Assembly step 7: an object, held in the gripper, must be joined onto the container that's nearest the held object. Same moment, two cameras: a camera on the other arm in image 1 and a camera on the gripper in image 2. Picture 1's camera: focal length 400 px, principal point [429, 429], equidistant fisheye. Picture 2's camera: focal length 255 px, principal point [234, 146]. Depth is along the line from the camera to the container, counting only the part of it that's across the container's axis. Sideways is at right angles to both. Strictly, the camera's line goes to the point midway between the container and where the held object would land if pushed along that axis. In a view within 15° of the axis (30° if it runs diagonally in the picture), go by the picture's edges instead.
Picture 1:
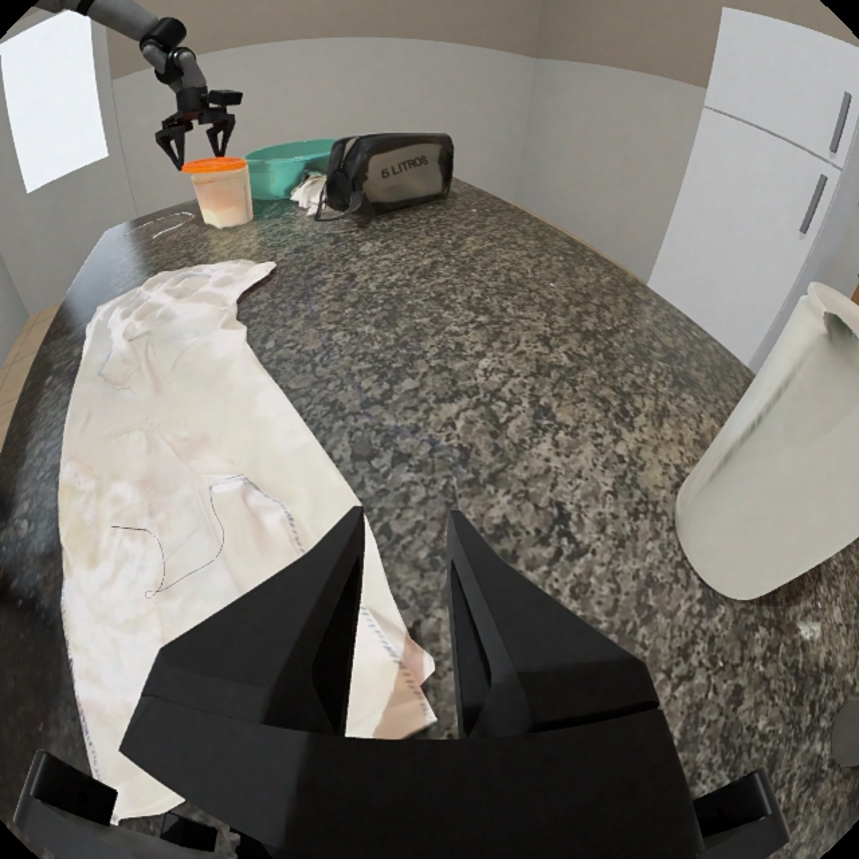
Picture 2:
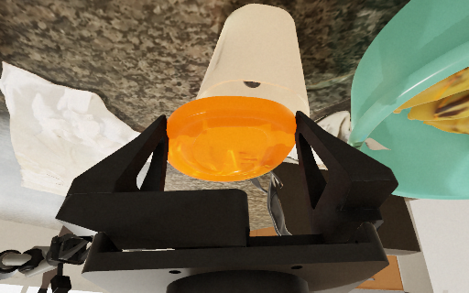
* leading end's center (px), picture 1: [213, 167]
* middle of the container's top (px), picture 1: [219, 171]
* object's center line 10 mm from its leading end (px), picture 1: [213, 161]
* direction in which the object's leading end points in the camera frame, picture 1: [-0.18, 0.70, 0.69]
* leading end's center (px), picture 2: [227, 145]
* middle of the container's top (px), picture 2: [244, 133]
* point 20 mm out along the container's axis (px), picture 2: [242, 154]
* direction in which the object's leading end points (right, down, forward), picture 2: [-0.03, -0.90, 0.44]
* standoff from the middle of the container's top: 10.6 mm
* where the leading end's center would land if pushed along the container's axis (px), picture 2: [228, 134]
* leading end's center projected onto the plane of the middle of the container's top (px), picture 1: [214, 173]
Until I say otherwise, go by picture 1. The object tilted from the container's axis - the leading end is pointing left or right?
left
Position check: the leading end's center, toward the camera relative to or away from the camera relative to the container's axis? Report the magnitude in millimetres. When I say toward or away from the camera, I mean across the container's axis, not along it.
10.7 mm toward
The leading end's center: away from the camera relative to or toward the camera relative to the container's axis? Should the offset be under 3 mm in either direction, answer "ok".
toward
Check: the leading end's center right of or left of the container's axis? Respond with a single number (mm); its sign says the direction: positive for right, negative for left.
-8.3
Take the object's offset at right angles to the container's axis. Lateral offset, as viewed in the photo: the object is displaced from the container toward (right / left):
Left
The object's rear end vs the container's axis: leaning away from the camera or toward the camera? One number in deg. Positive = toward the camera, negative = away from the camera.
-1
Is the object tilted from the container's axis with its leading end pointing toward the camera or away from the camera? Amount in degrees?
1° toward
